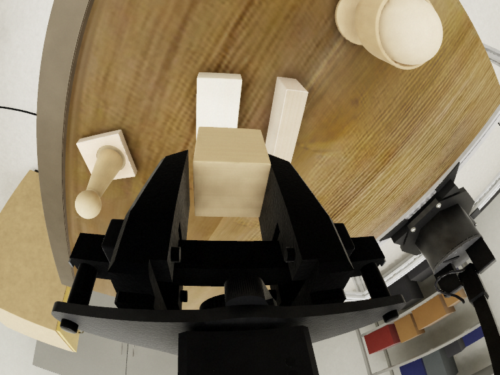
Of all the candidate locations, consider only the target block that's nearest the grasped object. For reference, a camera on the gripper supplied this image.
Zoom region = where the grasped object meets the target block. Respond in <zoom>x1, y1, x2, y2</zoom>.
<zoom>110, 0, 360, 250</zoom>
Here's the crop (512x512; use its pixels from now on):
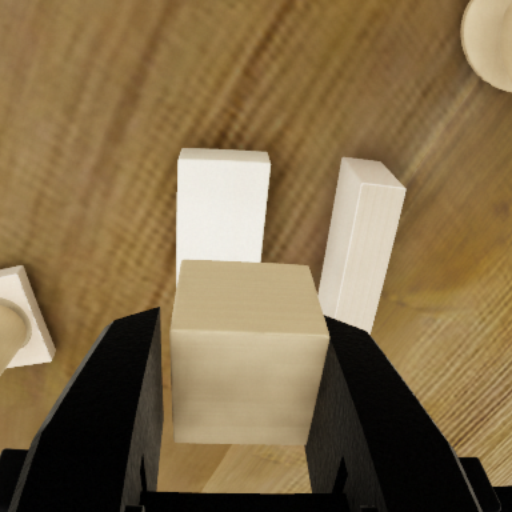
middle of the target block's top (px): (219, 243)
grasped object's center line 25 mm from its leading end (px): (245, 384)
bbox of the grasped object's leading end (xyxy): [180, 257, 309, 363]
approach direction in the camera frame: [-0.11, -0.66, 0.74]
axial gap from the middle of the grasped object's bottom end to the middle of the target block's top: 62 mm
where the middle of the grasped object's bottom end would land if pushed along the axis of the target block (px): (235, 212)
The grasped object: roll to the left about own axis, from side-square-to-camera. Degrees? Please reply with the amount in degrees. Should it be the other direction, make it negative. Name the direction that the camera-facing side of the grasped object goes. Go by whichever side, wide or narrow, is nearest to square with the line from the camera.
-6
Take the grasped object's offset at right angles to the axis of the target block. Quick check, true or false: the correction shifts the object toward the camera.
False
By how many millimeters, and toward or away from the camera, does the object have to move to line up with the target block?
11 mm away from the camera.
